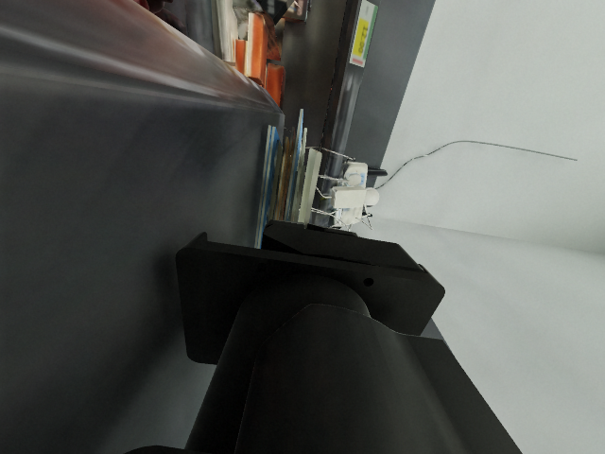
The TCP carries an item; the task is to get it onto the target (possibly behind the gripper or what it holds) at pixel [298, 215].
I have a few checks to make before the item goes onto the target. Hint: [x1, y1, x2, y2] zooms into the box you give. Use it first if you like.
[170, 70, 430, 330]
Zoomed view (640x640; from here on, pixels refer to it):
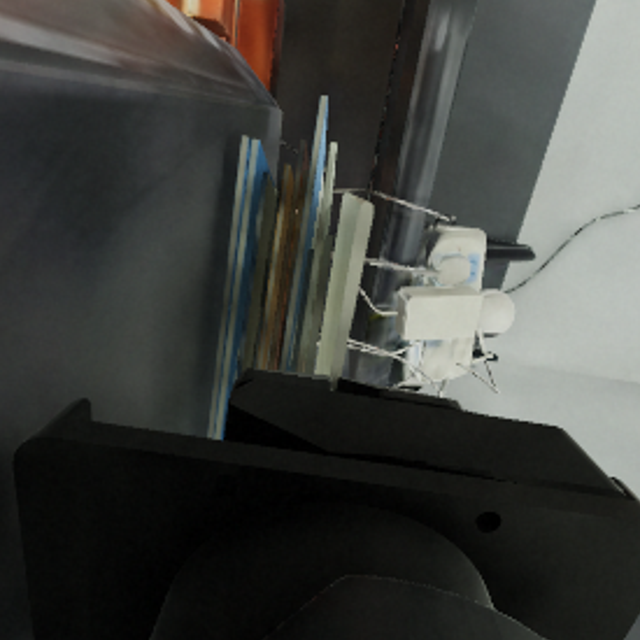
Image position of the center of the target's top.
(315,358)
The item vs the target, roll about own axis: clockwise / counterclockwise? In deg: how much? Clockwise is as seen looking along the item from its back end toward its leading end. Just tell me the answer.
counterclockwise, 17°
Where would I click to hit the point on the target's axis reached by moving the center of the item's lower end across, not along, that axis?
(321,359)
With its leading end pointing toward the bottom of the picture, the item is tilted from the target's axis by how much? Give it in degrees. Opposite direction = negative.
0
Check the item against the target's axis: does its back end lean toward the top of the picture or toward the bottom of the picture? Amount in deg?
0°
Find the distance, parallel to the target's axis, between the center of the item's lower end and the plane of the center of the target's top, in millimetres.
3.8 mm
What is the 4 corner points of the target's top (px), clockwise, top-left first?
(336,234), (296,490), (303,424), (326,280)
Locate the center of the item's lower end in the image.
(326,328)
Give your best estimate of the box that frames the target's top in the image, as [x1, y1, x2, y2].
[296, 234, 336, 490]
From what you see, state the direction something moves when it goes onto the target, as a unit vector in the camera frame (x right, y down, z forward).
[-0.99, -0.15, -0.04]
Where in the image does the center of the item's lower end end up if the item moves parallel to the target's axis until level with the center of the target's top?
(319,327)
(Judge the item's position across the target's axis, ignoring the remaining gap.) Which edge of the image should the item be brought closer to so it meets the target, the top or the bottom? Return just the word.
bottom
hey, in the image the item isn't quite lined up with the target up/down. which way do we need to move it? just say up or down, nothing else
down
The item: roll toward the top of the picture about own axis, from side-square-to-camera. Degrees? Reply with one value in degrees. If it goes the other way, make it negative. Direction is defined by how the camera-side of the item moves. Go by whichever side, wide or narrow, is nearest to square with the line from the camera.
-16
